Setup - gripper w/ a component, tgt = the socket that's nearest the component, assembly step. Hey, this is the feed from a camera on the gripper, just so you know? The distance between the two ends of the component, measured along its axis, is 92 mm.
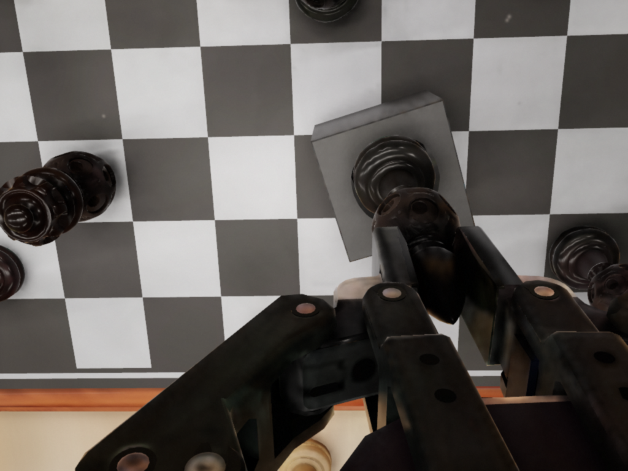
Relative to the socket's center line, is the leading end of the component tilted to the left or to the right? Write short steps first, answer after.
Leading end at (390, 171)
50 mm back along its center line: (416, 239)
If it were straight, that would be at (405, 206)
The difference has a component of 13.2 px to the right
At about 3.4 px/mm, that's 13.2 / 3.4 = 3.9 mm
Its tail end leans asin(3.9 / 50) = 4° that way, so its leading end points to the left
Answer: left

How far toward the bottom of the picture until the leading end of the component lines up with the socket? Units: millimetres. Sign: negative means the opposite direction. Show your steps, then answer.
Leading end at (390, 171), socket at (395, 181)
Gap along the axis ≈ 4.8 mm
Pushed straight in, it lands at (389, 168)
Its miss has a component of 12.5 px toward the top of the picture
Scale that way ≈ 2.58 px/mm
Offset = 12.5 / 2.58 = 4.8 mm
Answer: +4.8

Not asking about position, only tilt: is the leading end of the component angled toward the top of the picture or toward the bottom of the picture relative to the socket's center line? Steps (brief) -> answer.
Leading end at (390, 171)
50 mm back along its center line: (416, 239)
If it were straight, that would be at (405, 206)
The difference has a component of 33.5 px toward the bottom of the picture
At about 3.24 px/mm, that's 33.5 / 3.24 = 10.3 mm
Its tail end leans asin(10.3 / 50) = 12° that way, so its leading end points toward the top of the picture
Answer: up

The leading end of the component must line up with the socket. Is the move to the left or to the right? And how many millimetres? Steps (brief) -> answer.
Leading end at (390, 171), socket at (395, 181)
Gap along the axis ≈ 4.8 mm
Pushed straight in, it lands at (389, 168)
Its miss has a component of 6.6 px to the left
Scale that way ≈ 2.64 px/mm
Offset = 6.6 / 2.64 = 2.5 mm
Answer: right, 2.5 mm

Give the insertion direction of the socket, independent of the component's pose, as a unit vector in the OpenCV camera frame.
[0.04, -0.31, 0.95]

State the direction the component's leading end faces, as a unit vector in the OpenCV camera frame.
[-0.04, -0.50, 0.87]
